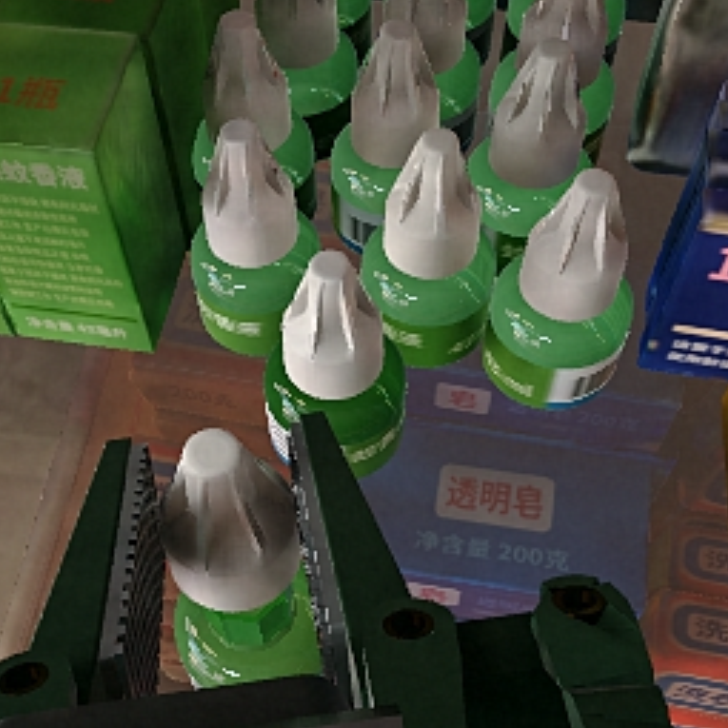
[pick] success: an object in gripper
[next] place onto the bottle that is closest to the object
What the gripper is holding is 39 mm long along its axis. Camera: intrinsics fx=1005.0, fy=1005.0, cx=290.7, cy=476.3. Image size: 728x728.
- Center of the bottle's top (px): [242, 578]
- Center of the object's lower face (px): [235, 548]
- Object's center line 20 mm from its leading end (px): [224, 503]
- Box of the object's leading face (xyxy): [167, 488, 303, 612]
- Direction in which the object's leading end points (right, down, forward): [0.05, 0.47, 0.88]
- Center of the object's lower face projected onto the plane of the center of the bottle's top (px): [248, 598]
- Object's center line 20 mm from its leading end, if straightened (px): [223, 502]

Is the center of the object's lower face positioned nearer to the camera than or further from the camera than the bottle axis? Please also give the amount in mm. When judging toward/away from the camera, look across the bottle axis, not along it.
5.1 mm nearer

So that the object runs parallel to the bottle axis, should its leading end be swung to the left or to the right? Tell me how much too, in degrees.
0°
